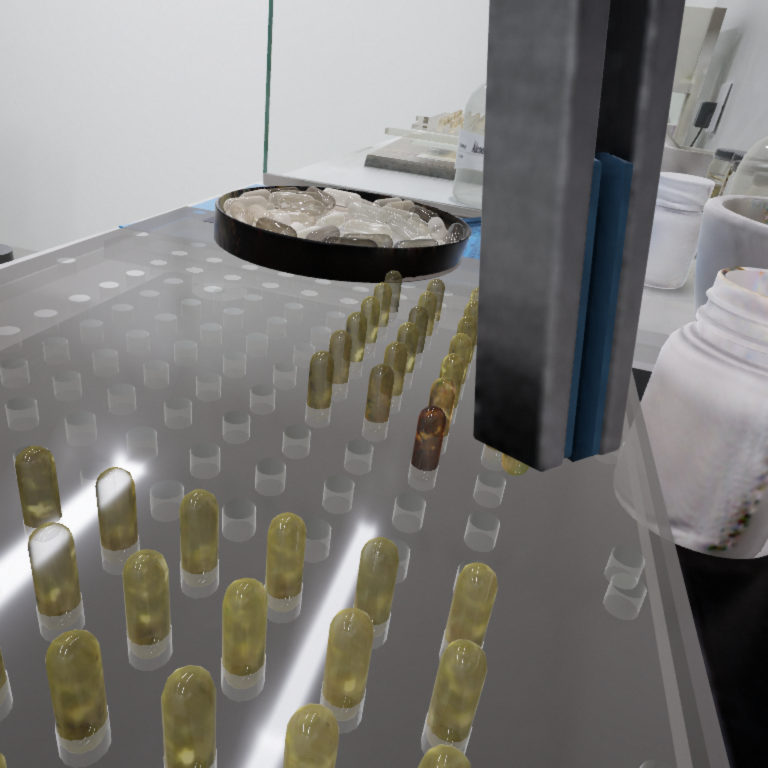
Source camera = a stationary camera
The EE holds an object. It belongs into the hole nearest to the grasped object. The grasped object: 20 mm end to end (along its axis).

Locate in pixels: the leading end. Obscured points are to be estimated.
(512, 473)
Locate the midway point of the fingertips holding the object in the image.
(545, 440)
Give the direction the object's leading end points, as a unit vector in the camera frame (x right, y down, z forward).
[-0.12, 0.89, 0.45]
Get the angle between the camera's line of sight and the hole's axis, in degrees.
57
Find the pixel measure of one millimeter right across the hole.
4.6
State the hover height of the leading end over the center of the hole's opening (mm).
5
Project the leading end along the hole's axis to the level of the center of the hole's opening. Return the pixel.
(508, 491)
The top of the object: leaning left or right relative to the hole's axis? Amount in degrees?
0°
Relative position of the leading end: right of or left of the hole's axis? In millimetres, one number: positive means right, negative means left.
4
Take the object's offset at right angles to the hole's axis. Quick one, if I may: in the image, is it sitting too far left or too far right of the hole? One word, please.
right
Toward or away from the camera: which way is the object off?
Toward the camera
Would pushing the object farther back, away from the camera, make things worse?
No
